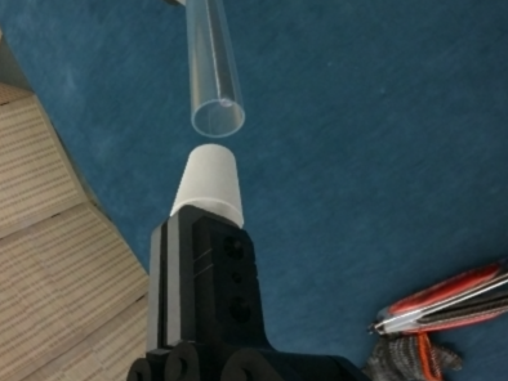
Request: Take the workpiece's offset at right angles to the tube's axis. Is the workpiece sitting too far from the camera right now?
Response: No
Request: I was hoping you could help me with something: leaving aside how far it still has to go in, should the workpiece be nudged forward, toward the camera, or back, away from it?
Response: back
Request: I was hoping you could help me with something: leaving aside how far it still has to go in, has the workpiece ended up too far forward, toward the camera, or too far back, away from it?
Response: forward
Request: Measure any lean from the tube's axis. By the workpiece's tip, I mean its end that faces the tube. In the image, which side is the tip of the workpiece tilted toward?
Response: Right
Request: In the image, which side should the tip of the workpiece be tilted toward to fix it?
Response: Left
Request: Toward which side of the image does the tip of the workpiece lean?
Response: Right
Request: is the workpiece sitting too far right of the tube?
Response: no
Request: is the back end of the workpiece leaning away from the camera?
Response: no
